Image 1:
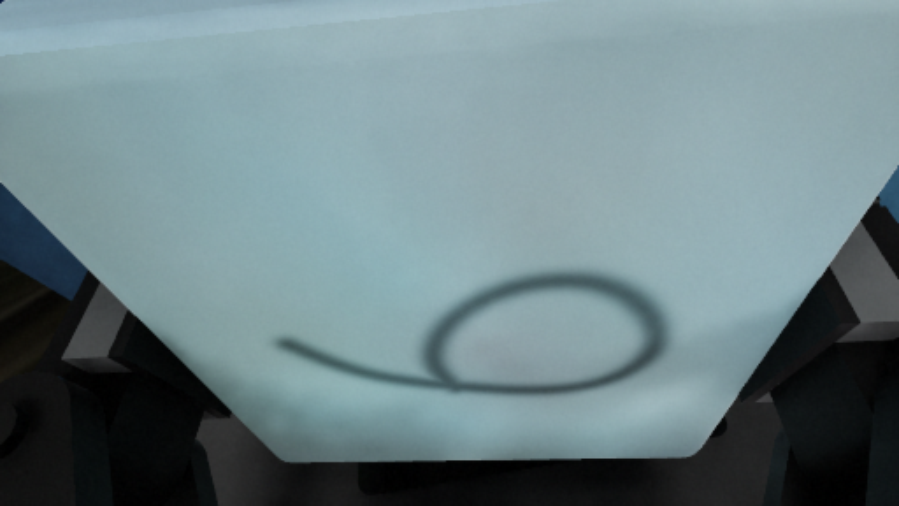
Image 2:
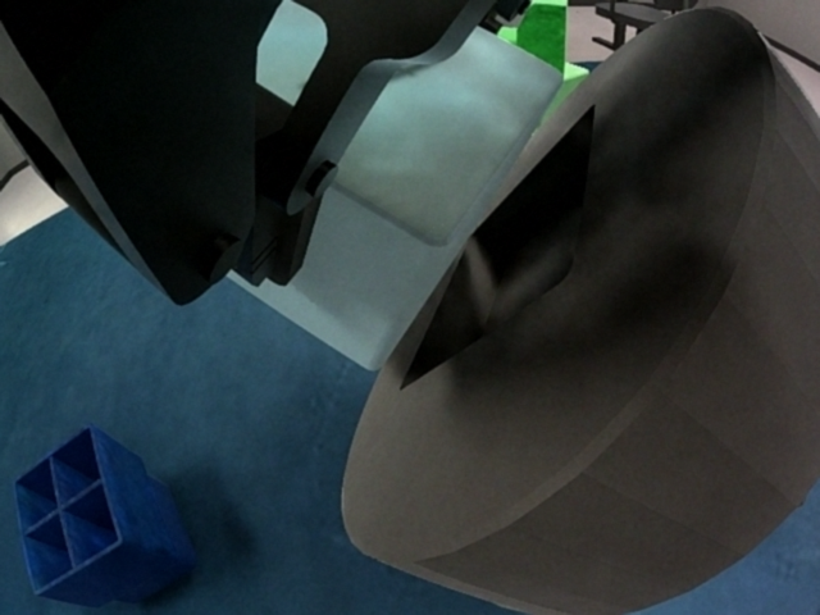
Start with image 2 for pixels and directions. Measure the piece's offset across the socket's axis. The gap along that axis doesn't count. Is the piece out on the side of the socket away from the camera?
No

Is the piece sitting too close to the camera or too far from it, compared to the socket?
Too close

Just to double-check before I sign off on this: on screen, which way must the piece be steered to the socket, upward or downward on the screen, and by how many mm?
Upward, 1 mm

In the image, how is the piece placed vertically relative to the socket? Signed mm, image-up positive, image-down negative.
-1 mm

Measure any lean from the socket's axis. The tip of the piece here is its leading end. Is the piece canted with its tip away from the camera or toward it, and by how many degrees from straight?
Tip toward the camera, 10°

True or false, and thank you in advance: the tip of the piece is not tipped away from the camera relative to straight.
True

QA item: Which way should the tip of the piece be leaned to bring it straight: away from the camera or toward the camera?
The tip should be leaned 10° away from the camera.
